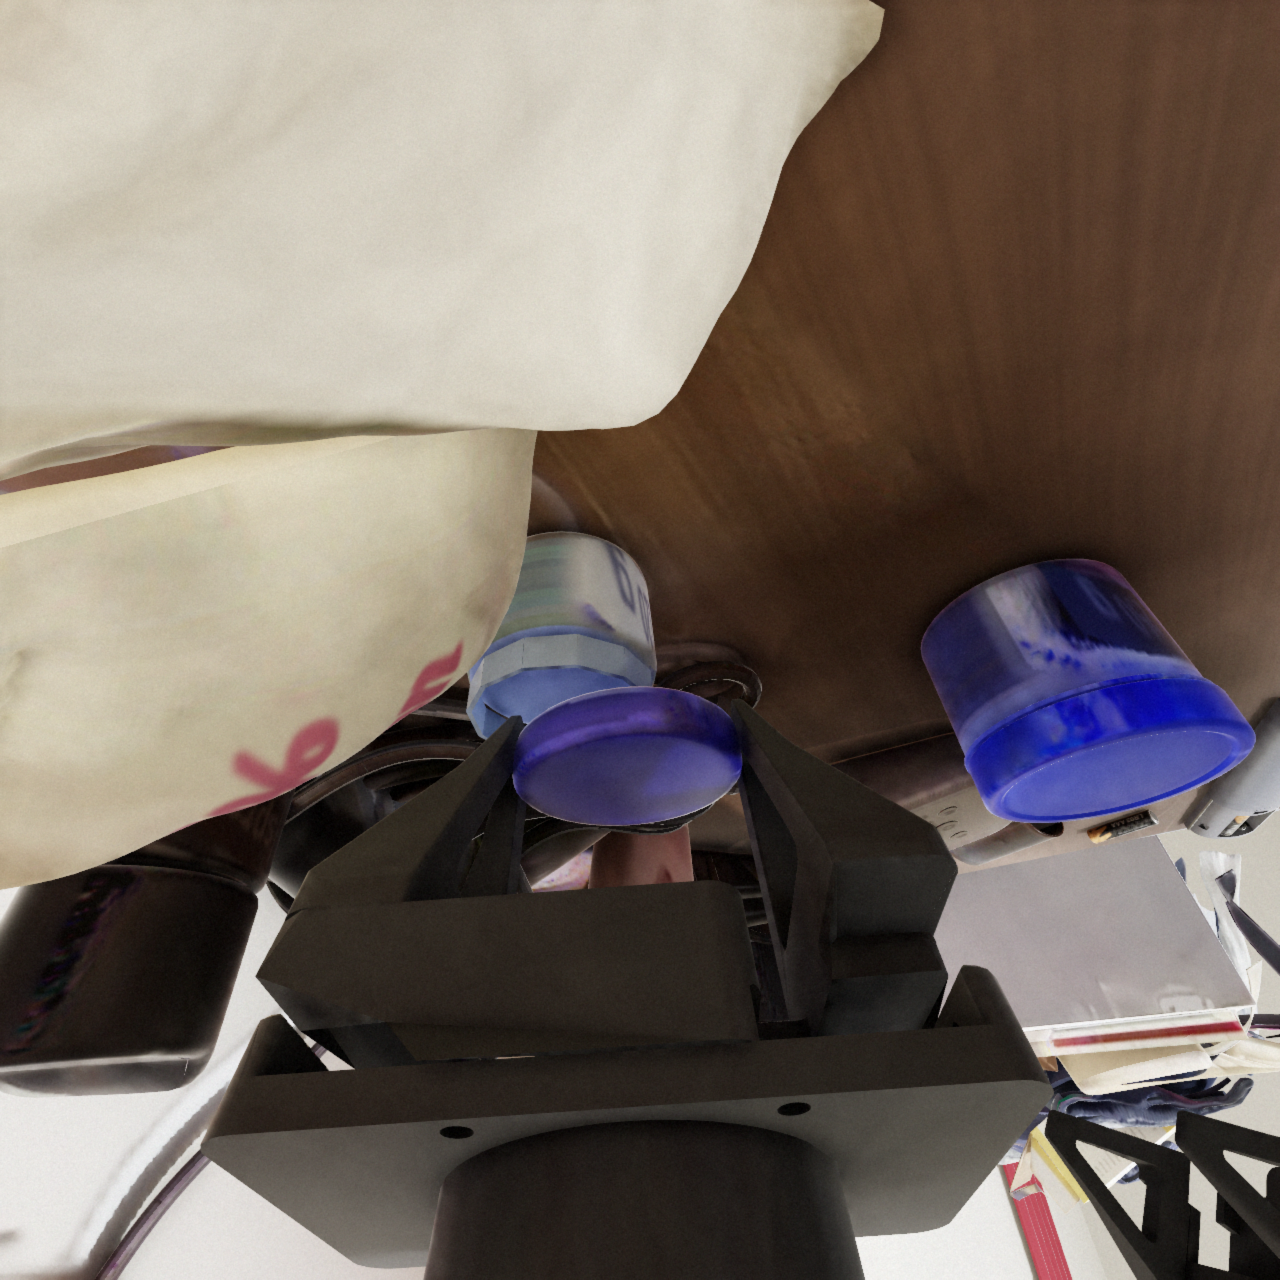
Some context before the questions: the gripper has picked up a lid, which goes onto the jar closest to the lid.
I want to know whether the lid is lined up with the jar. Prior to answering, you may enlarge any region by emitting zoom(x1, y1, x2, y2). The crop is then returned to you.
zoom(430, 480, 910, 960)
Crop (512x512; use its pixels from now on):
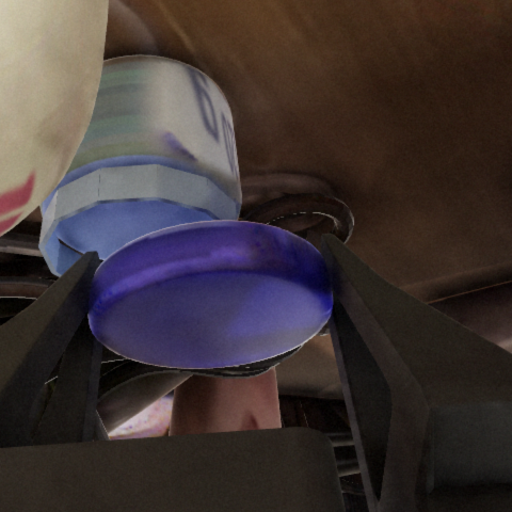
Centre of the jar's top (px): (141, 254)
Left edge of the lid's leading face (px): (96, 282)
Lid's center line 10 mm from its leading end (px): (213, 314)
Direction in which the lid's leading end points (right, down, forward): [-0.06, -0.78, 0.62]
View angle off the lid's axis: 62°
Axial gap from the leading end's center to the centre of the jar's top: 10.6 mm
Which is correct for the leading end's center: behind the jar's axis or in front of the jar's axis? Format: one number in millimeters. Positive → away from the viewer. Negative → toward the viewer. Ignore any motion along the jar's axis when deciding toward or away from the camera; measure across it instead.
-5.0
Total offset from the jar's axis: 19.0 mm
